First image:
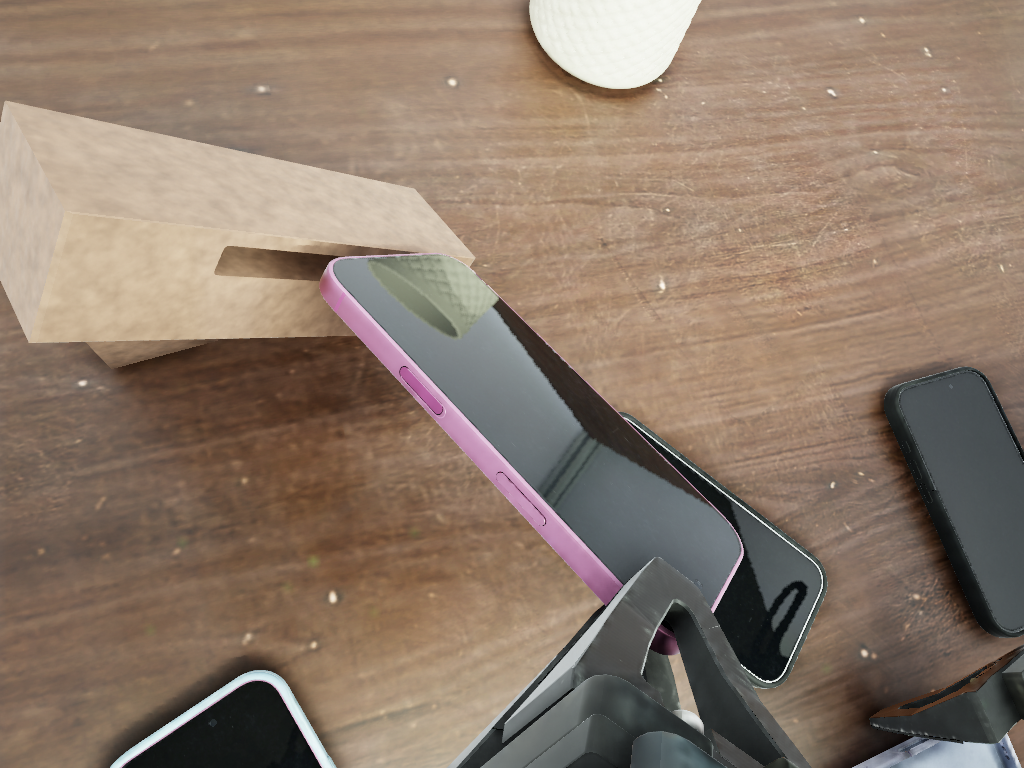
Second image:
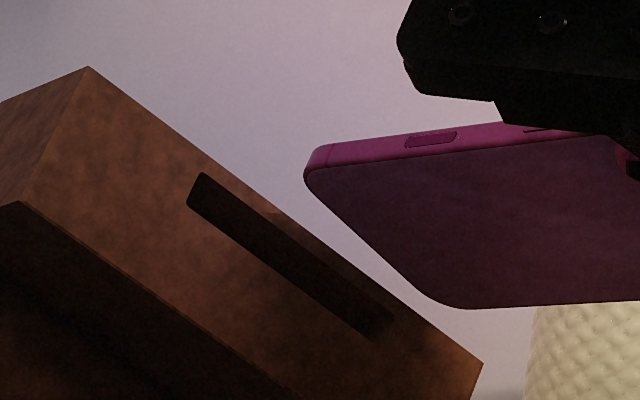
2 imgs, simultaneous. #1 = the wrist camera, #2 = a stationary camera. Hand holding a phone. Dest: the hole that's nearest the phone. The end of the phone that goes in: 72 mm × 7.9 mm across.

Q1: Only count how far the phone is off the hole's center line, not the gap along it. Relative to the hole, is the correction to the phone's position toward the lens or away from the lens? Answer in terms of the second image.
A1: Toward the lens

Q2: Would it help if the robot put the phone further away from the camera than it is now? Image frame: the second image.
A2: No

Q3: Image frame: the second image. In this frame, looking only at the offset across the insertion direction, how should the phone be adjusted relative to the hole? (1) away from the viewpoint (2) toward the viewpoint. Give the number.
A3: 2

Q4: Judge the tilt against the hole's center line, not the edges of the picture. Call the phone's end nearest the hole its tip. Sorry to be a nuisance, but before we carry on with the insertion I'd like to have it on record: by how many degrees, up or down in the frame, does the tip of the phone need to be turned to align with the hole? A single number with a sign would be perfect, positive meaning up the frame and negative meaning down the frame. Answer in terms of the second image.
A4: -6.4°

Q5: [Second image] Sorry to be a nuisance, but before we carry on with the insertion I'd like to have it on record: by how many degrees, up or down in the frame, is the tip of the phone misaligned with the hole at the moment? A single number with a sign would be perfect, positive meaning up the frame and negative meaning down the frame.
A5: +6.4°

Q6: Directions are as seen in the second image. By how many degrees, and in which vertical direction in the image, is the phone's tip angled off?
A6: 6.4° up

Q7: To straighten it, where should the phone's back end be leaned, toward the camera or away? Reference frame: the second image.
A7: It should be leaned toward the camera.

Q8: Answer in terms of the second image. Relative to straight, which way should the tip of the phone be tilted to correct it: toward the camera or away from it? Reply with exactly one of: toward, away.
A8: away

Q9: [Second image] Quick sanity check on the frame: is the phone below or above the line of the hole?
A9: Above

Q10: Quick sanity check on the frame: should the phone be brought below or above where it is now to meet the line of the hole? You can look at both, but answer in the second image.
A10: Below
